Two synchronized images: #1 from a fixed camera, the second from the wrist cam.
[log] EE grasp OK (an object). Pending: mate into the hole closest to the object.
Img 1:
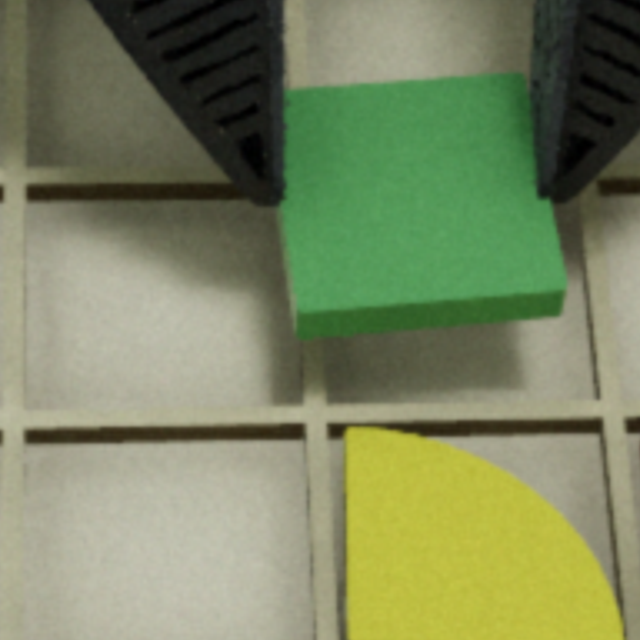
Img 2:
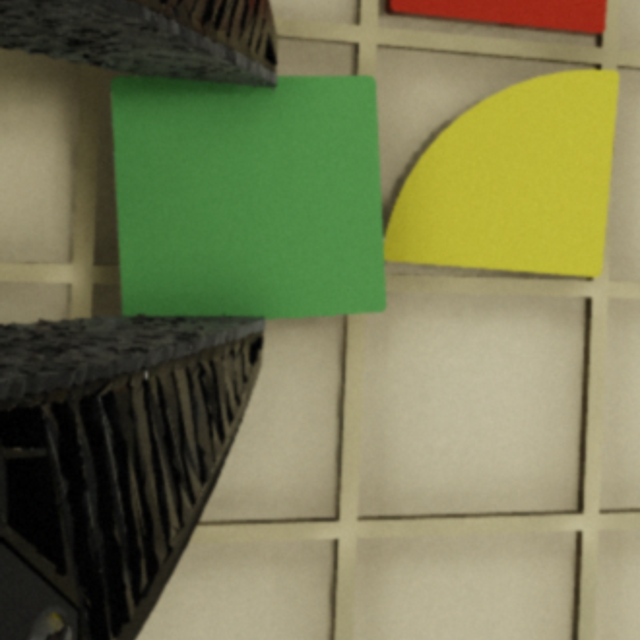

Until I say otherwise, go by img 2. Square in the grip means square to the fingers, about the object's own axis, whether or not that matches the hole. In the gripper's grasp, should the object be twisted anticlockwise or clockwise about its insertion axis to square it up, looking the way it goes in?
Clockwise
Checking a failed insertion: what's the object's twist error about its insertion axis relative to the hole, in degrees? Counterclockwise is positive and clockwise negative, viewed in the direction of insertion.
5°
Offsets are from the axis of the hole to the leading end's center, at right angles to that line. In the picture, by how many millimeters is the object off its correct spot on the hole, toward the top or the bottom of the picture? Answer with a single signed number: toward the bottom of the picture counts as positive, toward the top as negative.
+5.8 mm
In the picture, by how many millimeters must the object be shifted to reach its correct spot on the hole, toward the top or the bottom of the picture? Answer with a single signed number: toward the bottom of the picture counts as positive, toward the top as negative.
-5.8 mm
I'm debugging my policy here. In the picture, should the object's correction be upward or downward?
Upward
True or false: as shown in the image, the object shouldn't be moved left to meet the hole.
False
